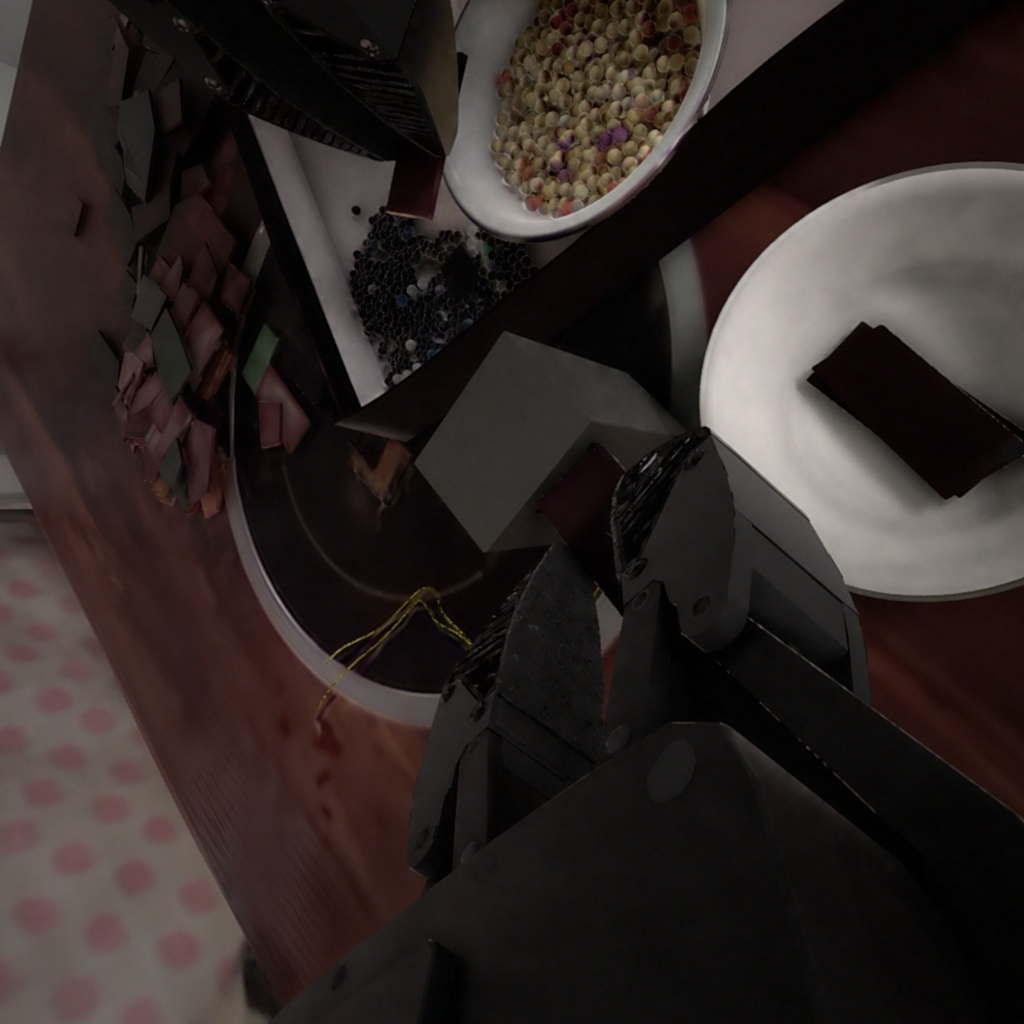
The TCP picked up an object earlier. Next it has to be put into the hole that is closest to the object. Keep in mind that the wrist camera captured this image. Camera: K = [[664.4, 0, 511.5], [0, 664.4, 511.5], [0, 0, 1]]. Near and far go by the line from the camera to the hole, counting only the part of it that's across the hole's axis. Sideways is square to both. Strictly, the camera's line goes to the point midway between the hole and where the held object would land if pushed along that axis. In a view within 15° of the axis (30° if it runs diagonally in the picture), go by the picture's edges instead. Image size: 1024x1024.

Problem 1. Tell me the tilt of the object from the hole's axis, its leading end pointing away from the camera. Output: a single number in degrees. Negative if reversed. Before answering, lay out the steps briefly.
If it were straight, the object would be seen about 67° from end-on
It's seen about 64° from end-on
Its back end leans 67 - 64 = 3° closer to the camera, so its leading end points farther from the camera
Answer: 3

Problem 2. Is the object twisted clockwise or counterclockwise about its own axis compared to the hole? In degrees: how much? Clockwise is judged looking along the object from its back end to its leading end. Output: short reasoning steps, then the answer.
Across its leading end, its midline runs from [536, 503] to [602, 443]
Matched to the hole, that would run from [541, 504] to [597, 441]
So it's rolled about 14° clockwise
Answer: Clockwise, 14°

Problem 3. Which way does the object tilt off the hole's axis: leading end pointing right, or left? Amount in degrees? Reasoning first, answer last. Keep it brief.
Leading end at [568, 473]
10 mm back along its center line: [588, 498]
If it were straight, that would be at [590, 497]
The difference has a component of 2.1 px left
At about 3.57 px/mm, that's 2.1 / 3.57 = 0.6 mm
Its back end leans asin(0.6 / 10) = 3° that way, so its leading end points right
Answer: Right, 3°

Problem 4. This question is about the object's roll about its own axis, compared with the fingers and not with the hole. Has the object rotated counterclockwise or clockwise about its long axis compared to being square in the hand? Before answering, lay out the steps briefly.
Across its leading end, its midline runs from [536, 503] to [602, 443]
Square in the fingers, that would run from [540, 504] to [598, 441]
So it's rolled about 11° clockwise
Answer: Clockwise

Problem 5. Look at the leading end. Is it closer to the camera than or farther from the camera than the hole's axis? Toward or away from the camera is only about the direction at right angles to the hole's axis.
Closer

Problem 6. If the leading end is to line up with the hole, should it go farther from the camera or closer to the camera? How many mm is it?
Farther, 5.8 mm

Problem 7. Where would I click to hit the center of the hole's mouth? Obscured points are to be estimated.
[566, 479]

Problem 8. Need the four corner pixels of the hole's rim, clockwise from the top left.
[591, 442], [600, 443], [542, 513], [533, 513]

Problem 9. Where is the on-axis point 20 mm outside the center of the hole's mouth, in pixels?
[609, 527]

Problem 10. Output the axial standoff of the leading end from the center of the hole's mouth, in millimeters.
1.7 mm

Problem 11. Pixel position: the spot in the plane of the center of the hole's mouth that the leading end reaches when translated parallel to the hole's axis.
[565, 469]
